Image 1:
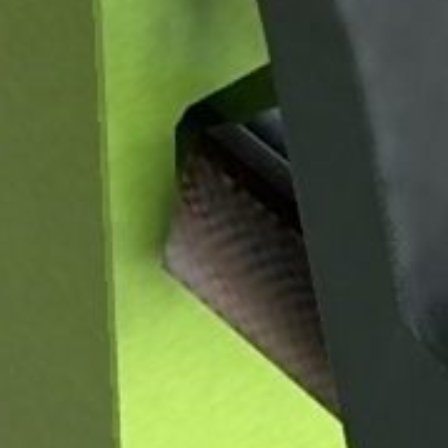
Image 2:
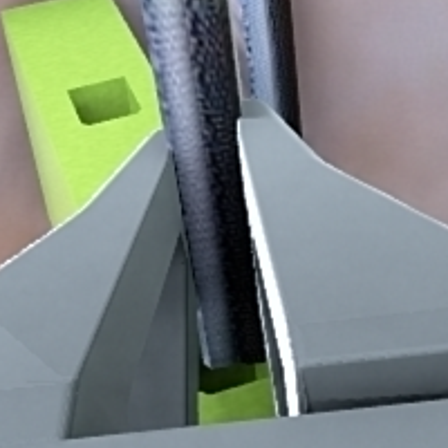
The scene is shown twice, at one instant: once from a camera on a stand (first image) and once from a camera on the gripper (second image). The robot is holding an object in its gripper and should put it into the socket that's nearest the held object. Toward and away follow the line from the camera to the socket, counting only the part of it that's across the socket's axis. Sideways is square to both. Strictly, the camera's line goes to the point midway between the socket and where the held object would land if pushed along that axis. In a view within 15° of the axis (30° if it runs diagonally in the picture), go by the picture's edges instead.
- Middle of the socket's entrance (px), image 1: (240, 151)
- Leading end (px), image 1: (227, 184)
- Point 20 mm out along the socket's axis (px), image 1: (436, 323)
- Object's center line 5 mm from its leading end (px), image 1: (274, 224)
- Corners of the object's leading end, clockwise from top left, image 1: (194, 132), (295, 102), (259, 235), (160, 267)
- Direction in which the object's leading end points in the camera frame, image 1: [-0.53, -0.50, 0.68]
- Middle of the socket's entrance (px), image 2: (225, 351)
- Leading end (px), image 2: (236, 336)
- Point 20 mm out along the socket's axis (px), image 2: (209, 237)
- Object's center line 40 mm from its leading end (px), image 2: (201, 91)
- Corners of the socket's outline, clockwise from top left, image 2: (172, 330), (247, 308), (282, 373), (201, 397)
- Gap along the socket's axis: 1 mm
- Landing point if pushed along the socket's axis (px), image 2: (237, 342)
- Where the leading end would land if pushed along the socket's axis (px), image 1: (217, 175)
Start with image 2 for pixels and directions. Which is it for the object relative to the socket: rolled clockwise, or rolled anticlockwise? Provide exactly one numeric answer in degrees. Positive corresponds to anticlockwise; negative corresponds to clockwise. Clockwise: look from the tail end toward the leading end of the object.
-16
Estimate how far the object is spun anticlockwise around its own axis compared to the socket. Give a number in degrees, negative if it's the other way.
-16
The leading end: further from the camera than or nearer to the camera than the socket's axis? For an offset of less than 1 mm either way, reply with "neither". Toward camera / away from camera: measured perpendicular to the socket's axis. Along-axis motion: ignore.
Further
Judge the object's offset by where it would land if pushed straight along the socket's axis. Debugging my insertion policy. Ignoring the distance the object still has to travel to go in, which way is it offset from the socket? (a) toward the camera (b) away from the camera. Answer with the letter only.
b
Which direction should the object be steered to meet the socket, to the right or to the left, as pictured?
It should be steered to the left.
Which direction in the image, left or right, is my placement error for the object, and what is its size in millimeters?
Right, 2 mm
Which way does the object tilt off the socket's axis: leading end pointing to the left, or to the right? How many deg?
Right, 1°
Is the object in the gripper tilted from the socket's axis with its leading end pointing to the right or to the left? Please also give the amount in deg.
Right, 1°
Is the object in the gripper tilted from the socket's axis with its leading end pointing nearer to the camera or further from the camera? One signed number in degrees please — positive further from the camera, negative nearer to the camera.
+1
